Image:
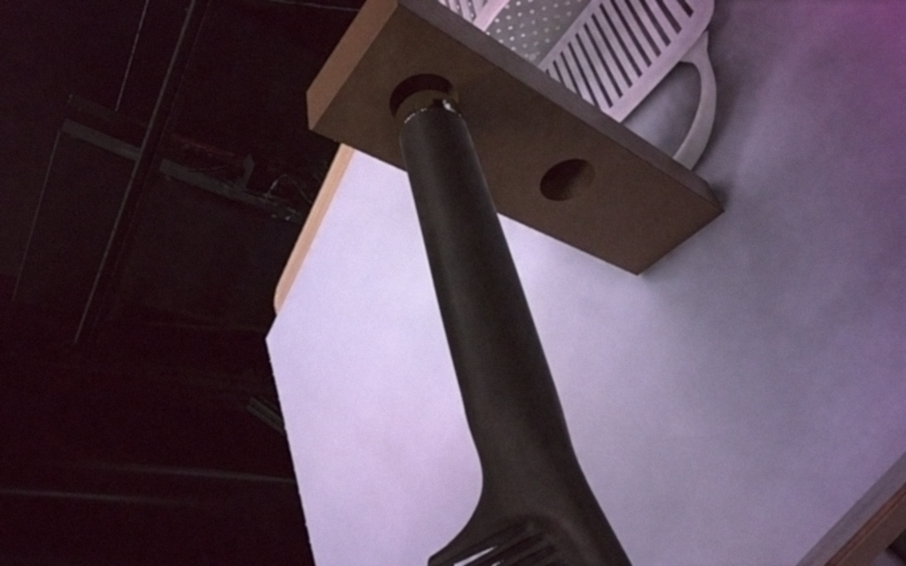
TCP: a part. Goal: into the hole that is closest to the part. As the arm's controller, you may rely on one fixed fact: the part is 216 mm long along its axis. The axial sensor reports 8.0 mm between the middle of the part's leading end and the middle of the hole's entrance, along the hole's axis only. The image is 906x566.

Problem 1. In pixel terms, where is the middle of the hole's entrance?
(424, 103)
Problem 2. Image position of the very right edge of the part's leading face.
(459, 107)
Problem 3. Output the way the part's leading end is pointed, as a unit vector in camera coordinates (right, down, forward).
[-0.19, -0.79, 0.58]
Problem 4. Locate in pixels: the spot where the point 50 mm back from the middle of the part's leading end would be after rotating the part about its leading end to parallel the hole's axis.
(460, 247)
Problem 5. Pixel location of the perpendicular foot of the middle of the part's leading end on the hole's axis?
(428, 120)
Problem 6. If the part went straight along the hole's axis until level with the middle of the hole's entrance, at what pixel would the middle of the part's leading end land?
(423, 98)
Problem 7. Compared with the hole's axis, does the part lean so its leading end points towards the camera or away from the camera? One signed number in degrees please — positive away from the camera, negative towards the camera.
-1
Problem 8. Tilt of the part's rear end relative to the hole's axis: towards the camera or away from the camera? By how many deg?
Away, 1°
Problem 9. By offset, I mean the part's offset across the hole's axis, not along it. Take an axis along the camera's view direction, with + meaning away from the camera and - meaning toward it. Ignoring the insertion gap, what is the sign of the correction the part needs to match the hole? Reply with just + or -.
+
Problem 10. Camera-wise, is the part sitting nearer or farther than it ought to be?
nearer
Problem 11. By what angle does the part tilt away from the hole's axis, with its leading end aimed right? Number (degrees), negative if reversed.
0
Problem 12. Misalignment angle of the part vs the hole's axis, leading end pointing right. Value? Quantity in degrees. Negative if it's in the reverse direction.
0
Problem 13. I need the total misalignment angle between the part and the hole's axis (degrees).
1°
